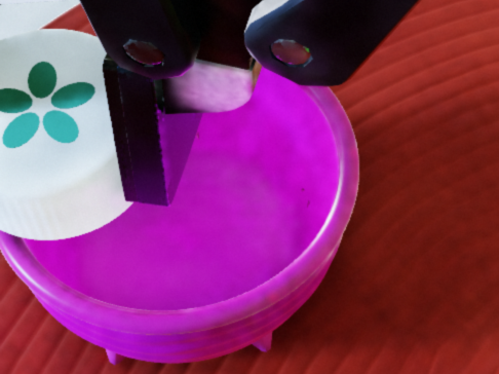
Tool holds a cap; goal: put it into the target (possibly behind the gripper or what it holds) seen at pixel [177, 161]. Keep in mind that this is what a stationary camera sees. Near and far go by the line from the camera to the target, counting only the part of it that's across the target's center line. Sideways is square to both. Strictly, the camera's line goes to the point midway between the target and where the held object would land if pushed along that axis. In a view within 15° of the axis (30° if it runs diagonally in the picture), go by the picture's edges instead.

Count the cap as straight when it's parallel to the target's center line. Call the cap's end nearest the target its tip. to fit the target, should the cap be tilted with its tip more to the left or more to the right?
left
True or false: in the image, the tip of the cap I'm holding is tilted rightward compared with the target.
True
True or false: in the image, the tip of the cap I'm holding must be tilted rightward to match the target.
False
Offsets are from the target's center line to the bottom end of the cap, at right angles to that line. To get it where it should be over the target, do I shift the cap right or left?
right
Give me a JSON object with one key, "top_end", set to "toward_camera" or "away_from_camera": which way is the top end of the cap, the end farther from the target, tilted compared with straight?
{"top_end": "toward_camera"}
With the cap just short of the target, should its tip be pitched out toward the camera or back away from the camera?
Out toward the camera
